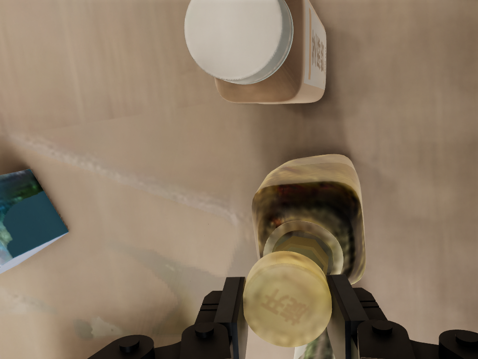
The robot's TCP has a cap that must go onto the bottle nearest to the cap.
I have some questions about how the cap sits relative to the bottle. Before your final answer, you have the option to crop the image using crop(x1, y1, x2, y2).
crop(190, 130, 380, 320)
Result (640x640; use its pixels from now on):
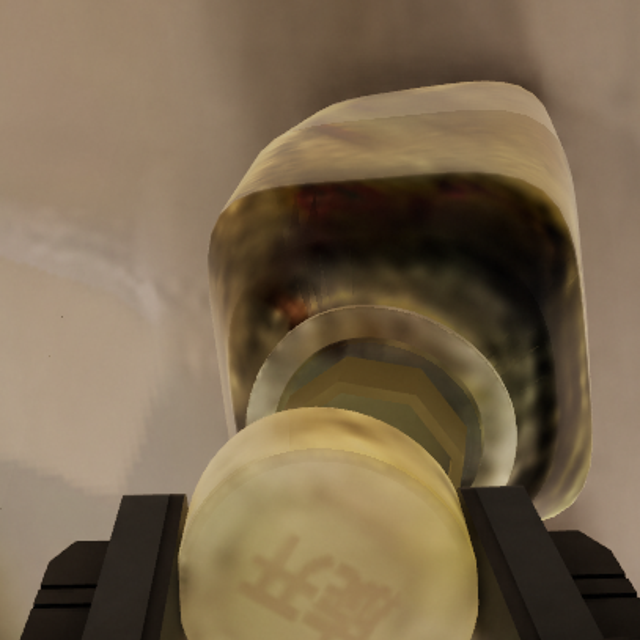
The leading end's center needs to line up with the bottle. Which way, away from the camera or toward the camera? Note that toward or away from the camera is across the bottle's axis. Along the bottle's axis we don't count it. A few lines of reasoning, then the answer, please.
Leading end at (324, 538), bottle at (364, 475)
Gap along the axis ≈ 25.1 mm
Pushed straight on, it lands at (349, 452)
Its miss has a component of 17.0 px toward the camera
Scale that way ≈ 7.53 px/mm
Offset = 17.0 / 7.53 = 2.3 mm
=> Away
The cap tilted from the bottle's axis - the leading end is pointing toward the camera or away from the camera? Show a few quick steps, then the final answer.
Leading end at (324, 538)
10 mm back along its center line: (329, 572)
If it were straight, that would be at (311, 581)
The difference has a component of 12.9 px toward the camera
At about 9.15 px/mm, that's 12.9 / 9.15 = 1.4 mm
Its back end leans asin(1.4 / 10) = 8° that way, so its leading end points away from the camera
=> Away
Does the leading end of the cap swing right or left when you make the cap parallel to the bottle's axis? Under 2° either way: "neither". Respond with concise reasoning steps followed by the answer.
Leading end at (324, 538)
10 mm back along its center line: (329, 572)
If it were straight, that would be at (311, 581)
The difference has a component of 15.1 px right
At about 10.15 px/mm, that's 15.1 / 10.15 = 1.5 mm
Its back end leans asin(1.5 / 10) = 9° that way, so its leading end points left
=> Right
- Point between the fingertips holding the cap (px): (326, 602)
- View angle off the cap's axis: 19°
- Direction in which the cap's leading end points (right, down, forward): [0.06, -0.07, 1.00]
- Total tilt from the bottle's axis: 12°
